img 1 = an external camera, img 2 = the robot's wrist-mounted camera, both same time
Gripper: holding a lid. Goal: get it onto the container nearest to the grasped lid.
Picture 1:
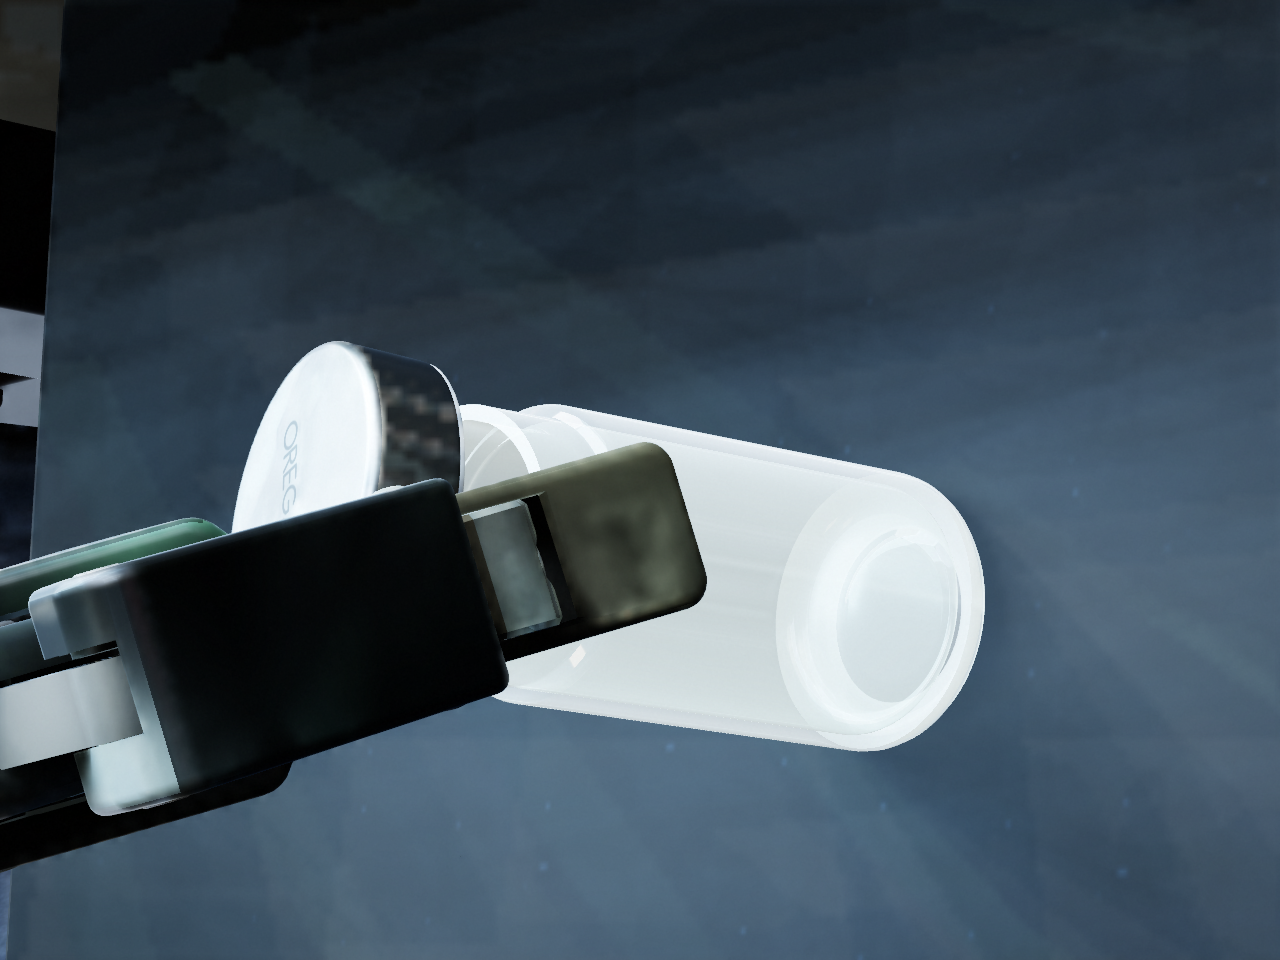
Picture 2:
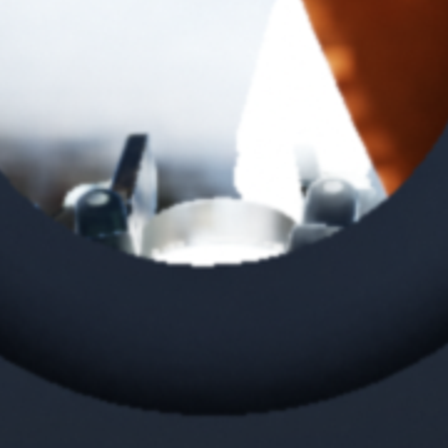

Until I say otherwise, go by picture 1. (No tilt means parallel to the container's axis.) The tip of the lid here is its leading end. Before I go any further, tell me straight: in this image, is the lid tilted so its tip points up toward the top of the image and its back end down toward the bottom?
No
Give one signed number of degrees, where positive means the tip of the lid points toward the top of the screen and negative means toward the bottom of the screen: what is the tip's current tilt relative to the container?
-3
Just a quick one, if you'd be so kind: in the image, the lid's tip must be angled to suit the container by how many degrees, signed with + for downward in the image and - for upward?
-3°
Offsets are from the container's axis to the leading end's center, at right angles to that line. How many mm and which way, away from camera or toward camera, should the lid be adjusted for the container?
17.3 mm away from the camera.
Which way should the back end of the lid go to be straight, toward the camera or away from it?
Toward the camera, by 15°.
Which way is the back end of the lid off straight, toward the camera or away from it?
Away from the camera, by 15°.
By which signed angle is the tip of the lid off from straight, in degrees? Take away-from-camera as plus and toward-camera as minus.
-15°
